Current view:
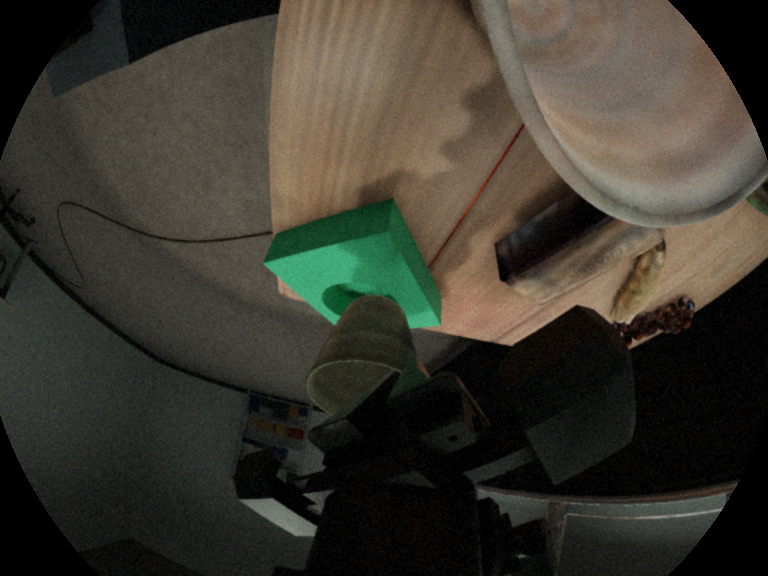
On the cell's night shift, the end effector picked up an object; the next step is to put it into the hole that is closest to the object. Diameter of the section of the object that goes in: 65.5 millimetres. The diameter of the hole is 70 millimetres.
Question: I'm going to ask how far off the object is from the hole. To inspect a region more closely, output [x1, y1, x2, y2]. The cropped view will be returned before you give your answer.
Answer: [290, 240, 480, 430]
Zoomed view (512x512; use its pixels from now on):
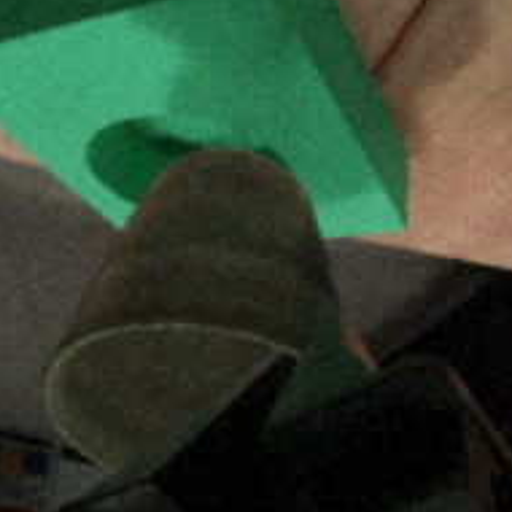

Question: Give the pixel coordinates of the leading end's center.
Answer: (229, 211)

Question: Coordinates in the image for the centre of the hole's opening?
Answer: (188, 175)

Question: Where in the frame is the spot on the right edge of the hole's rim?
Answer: (292, 192)

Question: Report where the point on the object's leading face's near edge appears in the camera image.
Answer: (242, 147)

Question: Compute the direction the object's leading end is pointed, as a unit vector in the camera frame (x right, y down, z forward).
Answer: [0.07, -0.57, 0.82]

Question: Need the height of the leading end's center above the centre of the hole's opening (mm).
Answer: 10.9 mm

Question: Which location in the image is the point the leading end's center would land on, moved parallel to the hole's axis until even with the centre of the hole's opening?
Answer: (234, 182)

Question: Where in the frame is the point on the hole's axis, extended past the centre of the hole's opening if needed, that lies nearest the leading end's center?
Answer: (183, 204)

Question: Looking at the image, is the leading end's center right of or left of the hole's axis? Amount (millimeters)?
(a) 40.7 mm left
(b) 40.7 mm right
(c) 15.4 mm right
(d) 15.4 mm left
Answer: c

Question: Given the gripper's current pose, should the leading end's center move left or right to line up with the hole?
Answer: Left

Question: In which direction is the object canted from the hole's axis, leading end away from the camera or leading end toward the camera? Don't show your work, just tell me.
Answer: Away
